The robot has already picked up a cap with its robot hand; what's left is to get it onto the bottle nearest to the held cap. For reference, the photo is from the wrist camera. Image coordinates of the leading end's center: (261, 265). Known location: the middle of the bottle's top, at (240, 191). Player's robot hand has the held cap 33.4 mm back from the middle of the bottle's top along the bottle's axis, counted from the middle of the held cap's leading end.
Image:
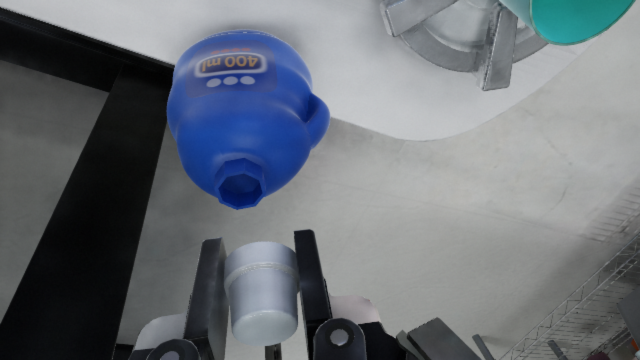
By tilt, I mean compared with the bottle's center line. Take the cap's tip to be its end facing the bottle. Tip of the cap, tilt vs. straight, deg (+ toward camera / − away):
2°
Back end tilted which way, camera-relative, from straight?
Away from the camera.
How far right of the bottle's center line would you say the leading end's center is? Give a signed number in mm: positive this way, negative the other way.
6.6
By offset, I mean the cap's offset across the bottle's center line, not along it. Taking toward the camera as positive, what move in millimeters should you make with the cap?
4.5 mm
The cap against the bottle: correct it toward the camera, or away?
toward the camera
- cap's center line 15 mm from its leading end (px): (264, 304)
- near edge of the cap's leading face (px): (261, 240)
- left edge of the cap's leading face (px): (223, 268)
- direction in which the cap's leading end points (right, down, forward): [-0.15, -0.65, 0.75]
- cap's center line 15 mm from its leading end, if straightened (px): (264, 303)
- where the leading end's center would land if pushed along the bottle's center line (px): (258, 199)
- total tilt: 2 degrees
